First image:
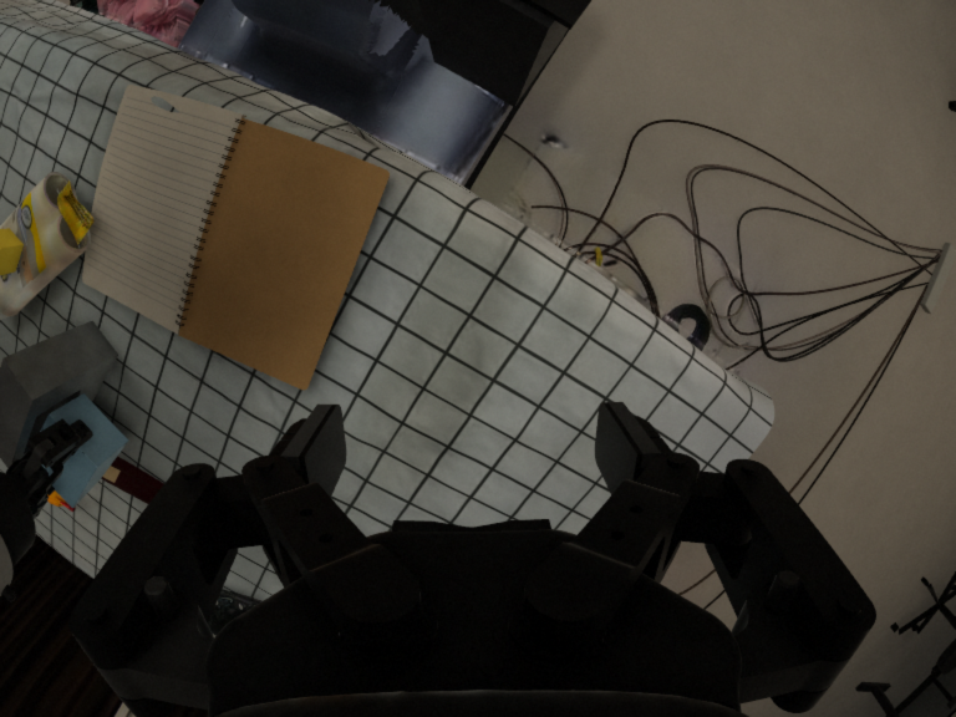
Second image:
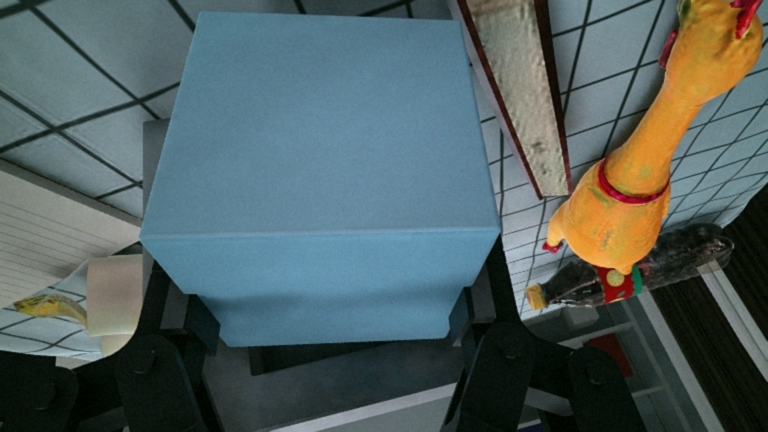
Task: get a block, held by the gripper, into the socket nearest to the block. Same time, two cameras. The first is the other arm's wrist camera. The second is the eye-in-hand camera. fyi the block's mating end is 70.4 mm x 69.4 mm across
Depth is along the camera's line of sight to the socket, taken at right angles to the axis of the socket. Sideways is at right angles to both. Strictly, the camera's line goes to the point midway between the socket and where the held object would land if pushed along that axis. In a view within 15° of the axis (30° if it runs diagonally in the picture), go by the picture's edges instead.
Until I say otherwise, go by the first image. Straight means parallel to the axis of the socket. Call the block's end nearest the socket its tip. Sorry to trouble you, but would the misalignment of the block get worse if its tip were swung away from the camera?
No
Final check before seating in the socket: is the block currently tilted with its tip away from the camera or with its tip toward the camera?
It is tilted with its tip 3° toward the camera.
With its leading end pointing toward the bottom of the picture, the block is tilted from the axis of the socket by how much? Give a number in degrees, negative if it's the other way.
3
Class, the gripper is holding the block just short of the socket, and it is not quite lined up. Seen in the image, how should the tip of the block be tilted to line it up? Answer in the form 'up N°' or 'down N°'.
up 3°
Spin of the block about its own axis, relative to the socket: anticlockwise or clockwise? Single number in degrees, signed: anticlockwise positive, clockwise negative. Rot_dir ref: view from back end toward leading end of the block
-11
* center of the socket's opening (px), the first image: [51, 421]
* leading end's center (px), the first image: [54, 424]
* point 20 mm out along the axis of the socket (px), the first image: [63, 436]
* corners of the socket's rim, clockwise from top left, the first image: [37, 415], [82, 388], [64, 426], [22, 455]
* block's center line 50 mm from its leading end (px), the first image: [86, 459]
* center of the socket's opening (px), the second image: [338, 257]
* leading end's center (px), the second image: [339, 250]
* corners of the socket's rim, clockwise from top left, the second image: [232, 194], [405, 164], [458, 327], [251, 376]
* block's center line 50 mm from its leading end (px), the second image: [332, 162]
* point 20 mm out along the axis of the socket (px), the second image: [336, 233]
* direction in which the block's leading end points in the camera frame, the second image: [-0.05, 0.54, 0.84]
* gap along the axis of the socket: 4.2 mm
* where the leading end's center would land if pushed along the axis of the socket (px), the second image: [339, 254]
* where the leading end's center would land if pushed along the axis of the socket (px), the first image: [52, 421]
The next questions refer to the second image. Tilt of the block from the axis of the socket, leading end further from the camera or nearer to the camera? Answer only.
nearer
